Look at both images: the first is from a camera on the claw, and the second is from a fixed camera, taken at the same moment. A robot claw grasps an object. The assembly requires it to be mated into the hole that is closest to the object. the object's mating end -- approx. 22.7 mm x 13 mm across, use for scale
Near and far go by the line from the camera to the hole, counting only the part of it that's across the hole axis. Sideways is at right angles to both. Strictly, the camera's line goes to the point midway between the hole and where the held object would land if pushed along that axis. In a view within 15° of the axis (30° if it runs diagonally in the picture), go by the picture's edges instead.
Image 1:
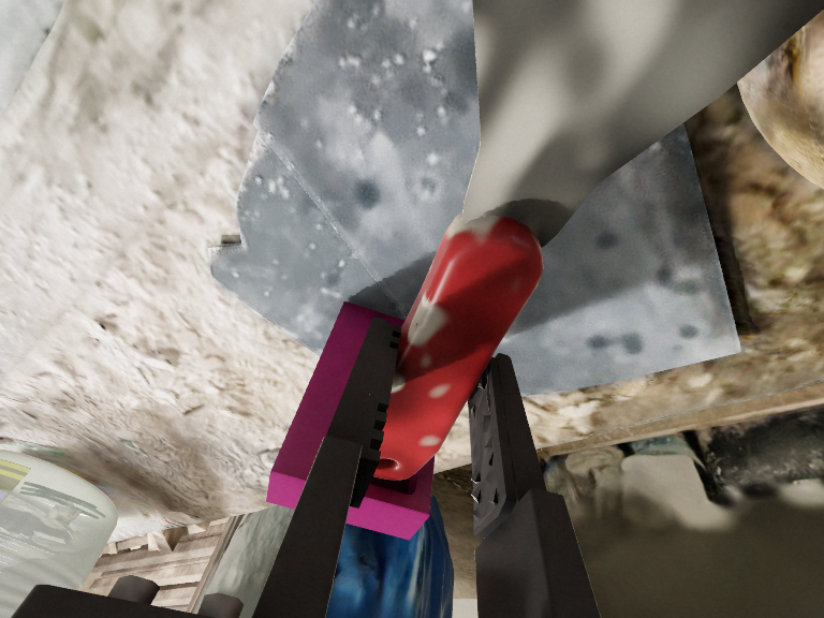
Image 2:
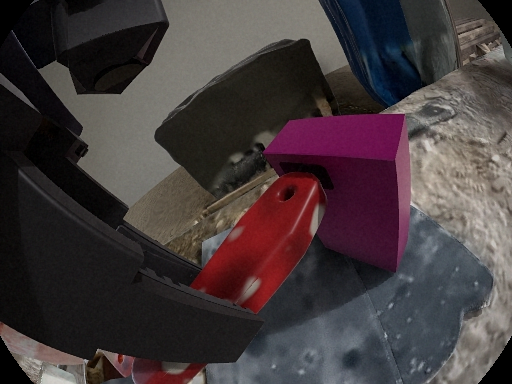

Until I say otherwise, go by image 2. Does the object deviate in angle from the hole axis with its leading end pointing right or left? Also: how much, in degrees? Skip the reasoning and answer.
2 degrees right
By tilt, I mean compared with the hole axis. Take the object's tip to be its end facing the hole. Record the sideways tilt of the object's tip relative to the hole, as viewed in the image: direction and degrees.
Right, 2°
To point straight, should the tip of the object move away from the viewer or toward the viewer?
toward
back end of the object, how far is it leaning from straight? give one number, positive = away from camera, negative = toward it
-3°
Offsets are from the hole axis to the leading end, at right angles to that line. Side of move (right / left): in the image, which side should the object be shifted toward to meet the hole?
Left
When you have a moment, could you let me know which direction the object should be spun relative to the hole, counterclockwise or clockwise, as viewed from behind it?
Clockwise
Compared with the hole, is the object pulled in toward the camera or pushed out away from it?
Pulled in
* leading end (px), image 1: [381, 461]
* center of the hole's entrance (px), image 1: [386, 468]
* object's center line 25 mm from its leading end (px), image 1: [399, 427]
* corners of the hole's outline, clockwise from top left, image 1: [358, 442], [419, 459], [415, 496], [349, 478]
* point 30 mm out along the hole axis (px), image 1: [410, 423]
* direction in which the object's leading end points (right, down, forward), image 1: [-0.28, 0.69, 0.67]
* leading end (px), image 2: [308, 181]
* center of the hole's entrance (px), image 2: [305, 175]
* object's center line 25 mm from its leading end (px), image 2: [272, 232]
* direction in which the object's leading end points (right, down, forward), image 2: [0.59, -0.72, 0.36]
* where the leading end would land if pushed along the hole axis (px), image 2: [311, 177]
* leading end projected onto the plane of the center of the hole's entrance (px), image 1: [379, 464]
